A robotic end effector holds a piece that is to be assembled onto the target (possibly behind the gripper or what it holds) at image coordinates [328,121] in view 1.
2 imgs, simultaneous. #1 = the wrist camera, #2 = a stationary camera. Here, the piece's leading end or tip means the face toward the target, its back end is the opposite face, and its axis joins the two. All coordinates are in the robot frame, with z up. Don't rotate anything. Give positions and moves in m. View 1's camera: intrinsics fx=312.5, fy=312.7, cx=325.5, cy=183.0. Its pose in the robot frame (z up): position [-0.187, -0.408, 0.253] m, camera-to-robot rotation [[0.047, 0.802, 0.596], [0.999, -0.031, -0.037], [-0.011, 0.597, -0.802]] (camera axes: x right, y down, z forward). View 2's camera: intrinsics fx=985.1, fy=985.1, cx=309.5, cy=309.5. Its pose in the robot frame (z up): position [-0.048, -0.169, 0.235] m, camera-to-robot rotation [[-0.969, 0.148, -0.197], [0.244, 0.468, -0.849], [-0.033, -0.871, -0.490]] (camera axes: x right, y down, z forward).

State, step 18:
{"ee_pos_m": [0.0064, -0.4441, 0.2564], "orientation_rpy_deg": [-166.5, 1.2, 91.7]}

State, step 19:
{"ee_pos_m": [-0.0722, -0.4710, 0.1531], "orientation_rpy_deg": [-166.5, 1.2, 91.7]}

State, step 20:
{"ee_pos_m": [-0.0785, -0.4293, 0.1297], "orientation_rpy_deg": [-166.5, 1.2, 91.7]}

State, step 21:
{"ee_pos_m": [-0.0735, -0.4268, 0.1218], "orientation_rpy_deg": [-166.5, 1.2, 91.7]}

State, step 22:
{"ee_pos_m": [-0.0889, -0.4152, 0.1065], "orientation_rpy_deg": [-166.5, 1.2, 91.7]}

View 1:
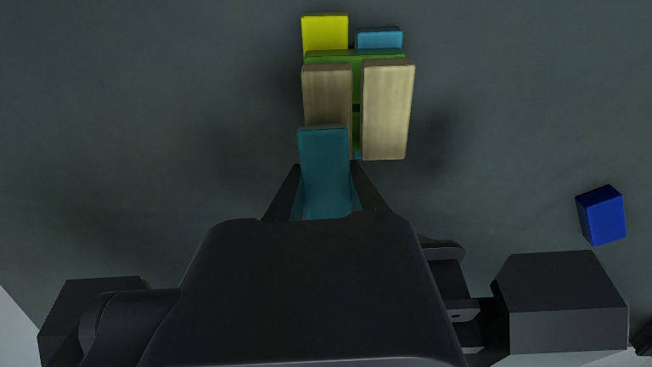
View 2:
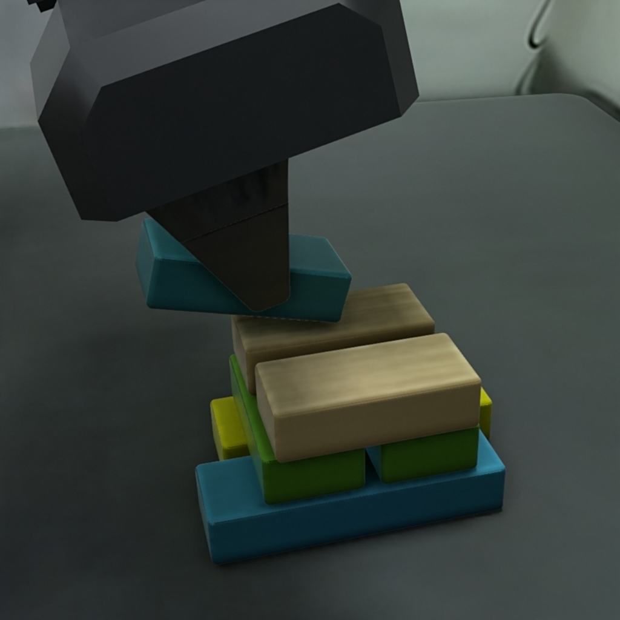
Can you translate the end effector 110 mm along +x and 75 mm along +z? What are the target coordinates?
[0.0211, -0.4152, 0.1815]
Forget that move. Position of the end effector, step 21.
[-0.0735, -0.4268, 0.1218]
